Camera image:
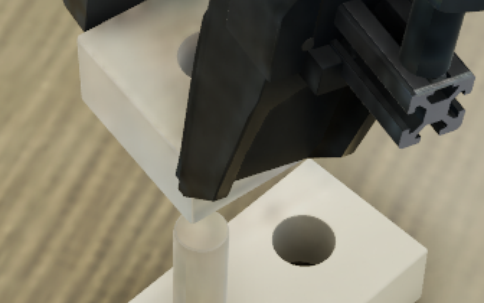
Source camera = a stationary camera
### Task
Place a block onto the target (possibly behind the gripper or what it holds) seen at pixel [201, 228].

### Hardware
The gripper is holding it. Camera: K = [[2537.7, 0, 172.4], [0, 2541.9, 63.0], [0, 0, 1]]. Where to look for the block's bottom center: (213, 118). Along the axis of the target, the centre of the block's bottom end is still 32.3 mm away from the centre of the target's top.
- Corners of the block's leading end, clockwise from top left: (79, 99), (233, 15), (348, 137), (191, 227)
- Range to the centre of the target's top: 41.7 cm
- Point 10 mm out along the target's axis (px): (202, 191)
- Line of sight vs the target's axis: 37°
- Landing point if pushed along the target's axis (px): (209, 243)

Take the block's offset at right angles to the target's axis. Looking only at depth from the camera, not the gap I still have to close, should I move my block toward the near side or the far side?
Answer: Toward the far side.

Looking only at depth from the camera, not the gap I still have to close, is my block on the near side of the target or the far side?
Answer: It's on the near side.

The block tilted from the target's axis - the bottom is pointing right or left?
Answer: Right

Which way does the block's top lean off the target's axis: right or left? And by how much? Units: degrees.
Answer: 2° left

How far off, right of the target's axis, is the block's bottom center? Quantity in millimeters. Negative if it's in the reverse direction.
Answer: +1
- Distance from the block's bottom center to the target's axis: 3 mm
